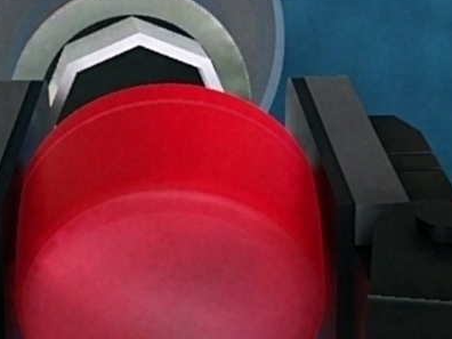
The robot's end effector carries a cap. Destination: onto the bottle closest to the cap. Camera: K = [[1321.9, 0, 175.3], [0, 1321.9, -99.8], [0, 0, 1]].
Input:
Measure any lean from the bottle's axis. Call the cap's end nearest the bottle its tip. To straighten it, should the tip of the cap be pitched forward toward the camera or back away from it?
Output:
The tip should be pitched back away from the camera.

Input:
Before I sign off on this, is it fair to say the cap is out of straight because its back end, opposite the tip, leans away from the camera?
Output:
Yes

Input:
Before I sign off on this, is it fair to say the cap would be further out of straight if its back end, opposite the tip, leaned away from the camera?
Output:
Yes

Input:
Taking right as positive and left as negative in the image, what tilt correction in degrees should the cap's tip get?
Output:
-11°

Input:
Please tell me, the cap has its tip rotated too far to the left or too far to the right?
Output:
Too far to the right.

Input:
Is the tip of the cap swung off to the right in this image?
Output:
Yes.
